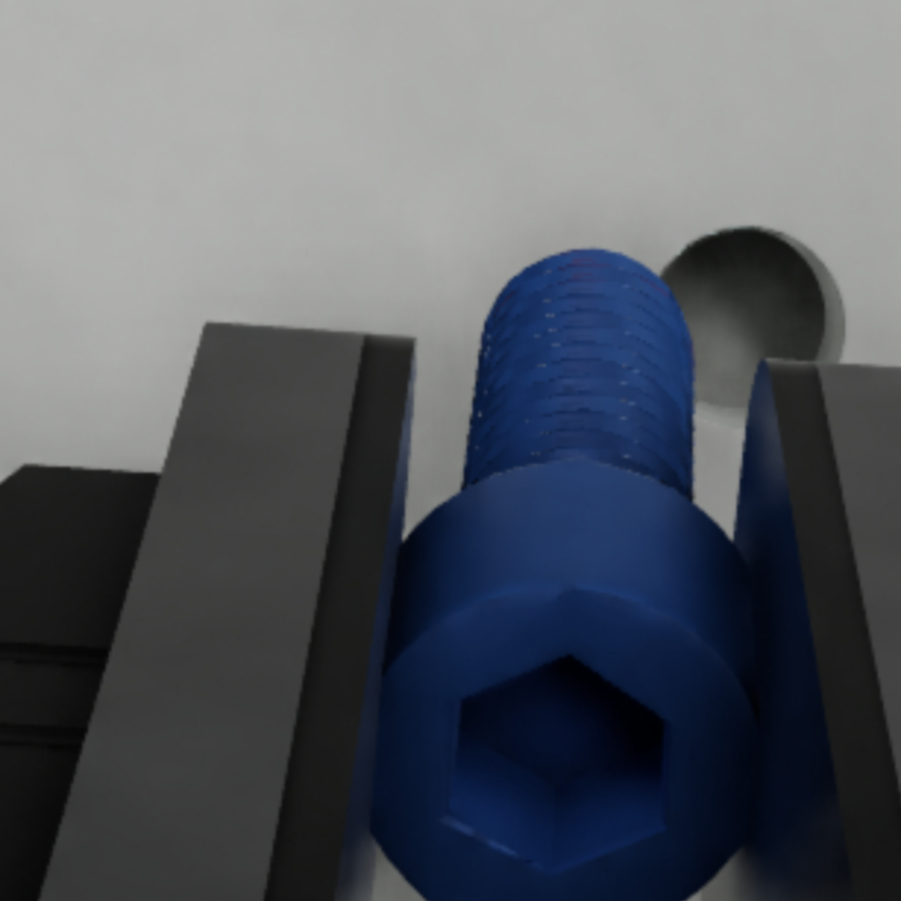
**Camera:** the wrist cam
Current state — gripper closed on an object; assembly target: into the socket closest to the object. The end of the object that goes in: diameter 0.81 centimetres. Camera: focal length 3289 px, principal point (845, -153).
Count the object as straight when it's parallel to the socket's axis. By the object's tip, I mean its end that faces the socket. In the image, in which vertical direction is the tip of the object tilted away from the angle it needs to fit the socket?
Up

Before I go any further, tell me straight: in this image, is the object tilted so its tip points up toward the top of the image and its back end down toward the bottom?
Yes

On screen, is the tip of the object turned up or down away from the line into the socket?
up

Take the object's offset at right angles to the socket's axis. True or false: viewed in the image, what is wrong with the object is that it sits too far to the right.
False

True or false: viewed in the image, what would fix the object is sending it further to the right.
True
